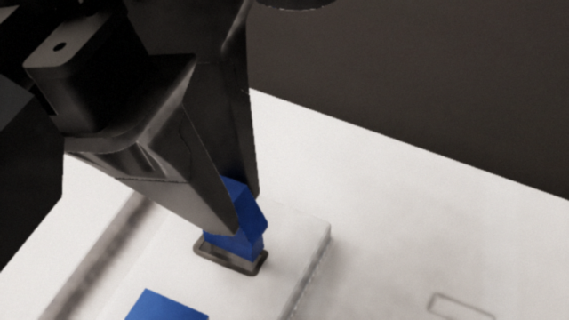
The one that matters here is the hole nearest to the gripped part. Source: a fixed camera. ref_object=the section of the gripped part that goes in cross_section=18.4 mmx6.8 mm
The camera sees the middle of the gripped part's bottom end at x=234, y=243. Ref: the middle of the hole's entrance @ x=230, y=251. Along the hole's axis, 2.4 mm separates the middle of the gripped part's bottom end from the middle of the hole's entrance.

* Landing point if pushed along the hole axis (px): x=234, y=248
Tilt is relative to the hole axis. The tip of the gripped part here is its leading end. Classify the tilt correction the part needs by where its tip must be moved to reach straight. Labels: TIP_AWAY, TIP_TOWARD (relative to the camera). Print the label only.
TIP_AWAY
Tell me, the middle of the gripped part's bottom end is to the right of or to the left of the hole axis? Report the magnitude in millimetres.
1.4 mm right
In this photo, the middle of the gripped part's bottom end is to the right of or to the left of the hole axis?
Right
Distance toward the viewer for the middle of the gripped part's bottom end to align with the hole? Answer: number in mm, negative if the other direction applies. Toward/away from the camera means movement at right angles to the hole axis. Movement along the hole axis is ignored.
1.4
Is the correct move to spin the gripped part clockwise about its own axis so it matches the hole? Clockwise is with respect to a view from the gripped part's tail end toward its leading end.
No
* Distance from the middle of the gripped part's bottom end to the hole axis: 2.0 mm
